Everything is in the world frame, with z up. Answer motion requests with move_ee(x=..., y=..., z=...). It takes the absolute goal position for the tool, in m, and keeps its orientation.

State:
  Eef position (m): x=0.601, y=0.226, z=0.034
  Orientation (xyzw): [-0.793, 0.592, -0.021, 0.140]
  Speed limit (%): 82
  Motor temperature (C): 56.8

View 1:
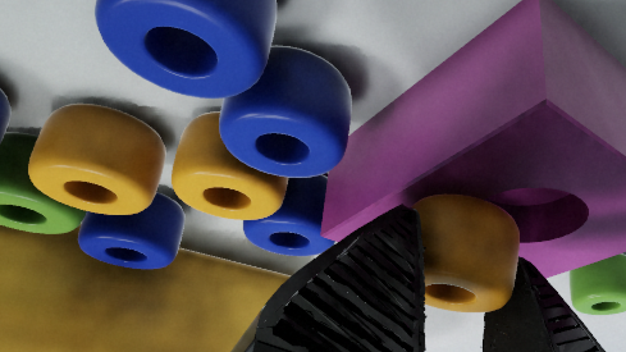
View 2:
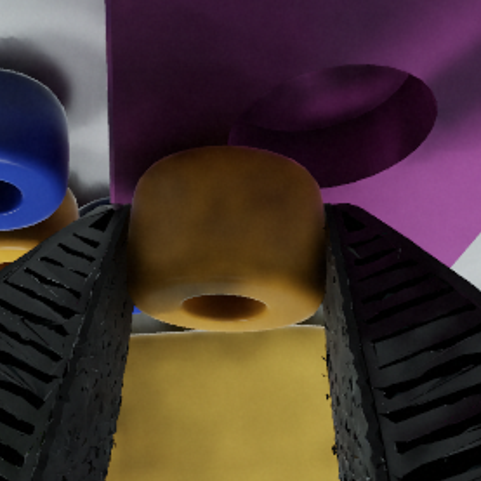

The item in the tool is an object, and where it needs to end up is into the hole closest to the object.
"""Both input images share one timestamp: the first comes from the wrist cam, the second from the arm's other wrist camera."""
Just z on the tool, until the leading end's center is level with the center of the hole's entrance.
move_ee(x=0.601, y=0.226, z=0.032)
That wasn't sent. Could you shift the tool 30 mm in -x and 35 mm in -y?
move_ee(x=0.571, y=0.191, z=0.034)
